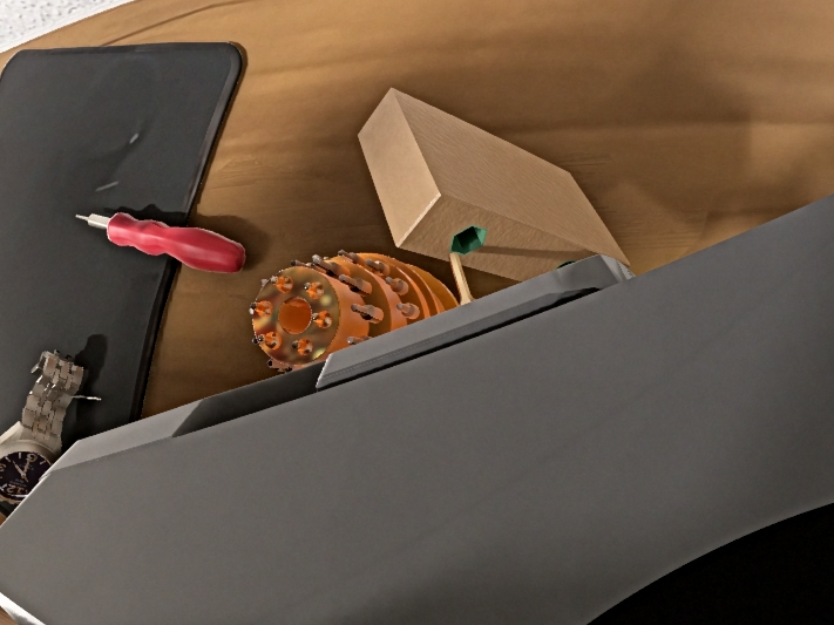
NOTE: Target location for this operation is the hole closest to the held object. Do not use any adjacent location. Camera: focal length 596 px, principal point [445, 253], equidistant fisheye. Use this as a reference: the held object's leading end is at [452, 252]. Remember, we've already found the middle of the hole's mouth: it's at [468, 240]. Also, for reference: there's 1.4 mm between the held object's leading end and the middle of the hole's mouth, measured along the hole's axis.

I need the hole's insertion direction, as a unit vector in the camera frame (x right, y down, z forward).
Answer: [-0.30, -0.72, 0.62]
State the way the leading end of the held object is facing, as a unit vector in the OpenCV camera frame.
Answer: [-0.28, -0.91, 0.31]
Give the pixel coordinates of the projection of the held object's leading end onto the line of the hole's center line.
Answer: [470, 245]
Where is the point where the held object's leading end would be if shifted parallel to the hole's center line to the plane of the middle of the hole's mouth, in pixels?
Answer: [449, 247]
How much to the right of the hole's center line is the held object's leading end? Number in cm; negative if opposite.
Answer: -0.4
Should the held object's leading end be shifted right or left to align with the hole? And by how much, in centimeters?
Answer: 0.4 cm right
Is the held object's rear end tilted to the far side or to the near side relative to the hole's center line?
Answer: Far side
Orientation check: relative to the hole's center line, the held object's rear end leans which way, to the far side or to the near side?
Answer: Far side
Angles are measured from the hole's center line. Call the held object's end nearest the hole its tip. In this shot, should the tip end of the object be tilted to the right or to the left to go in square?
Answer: It should be tilted to the left.
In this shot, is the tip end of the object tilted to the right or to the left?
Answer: It's tilted to the right.
